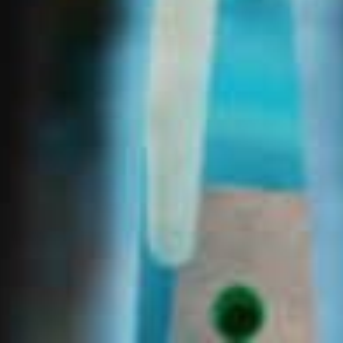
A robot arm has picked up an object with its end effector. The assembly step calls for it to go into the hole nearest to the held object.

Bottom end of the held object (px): [171, 245]

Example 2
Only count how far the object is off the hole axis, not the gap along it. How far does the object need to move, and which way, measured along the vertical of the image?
4 mm toward the bottom

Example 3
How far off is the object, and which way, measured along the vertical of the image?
4 mm toward the top

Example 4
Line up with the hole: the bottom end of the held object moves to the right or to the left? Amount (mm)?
7 mm right

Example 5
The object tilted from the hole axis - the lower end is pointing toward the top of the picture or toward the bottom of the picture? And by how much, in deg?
1 degree down
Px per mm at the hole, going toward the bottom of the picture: 7.6
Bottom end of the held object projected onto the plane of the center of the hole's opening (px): [185, 283]

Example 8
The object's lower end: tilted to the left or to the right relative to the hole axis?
Left

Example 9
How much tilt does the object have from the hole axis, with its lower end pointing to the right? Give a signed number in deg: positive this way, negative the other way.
-4
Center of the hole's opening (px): [238, 312]
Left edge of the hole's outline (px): [213, 313]
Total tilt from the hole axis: 4 degrees
